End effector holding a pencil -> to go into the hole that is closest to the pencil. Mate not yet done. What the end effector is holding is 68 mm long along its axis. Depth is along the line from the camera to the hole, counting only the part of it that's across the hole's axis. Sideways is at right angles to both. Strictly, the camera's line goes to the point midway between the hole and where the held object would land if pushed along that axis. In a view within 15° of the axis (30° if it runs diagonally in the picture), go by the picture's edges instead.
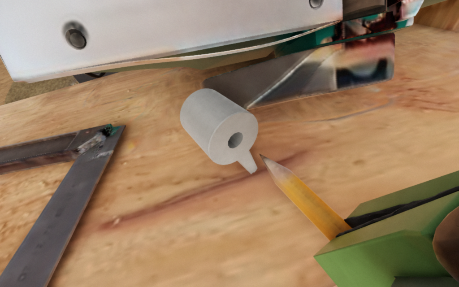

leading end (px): [259, 153]
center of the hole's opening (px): [235, 140]
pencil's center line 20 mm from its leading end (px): [296, 190]
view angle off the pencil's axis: 61 deg
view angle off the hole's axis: 51 deg
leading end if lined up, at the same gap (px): [256, 158]
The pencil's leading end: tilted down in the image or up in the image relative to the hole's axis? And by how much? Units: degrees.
5 deg up
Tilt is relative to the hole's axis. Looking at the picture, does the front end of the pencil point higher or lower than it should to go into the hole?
higher
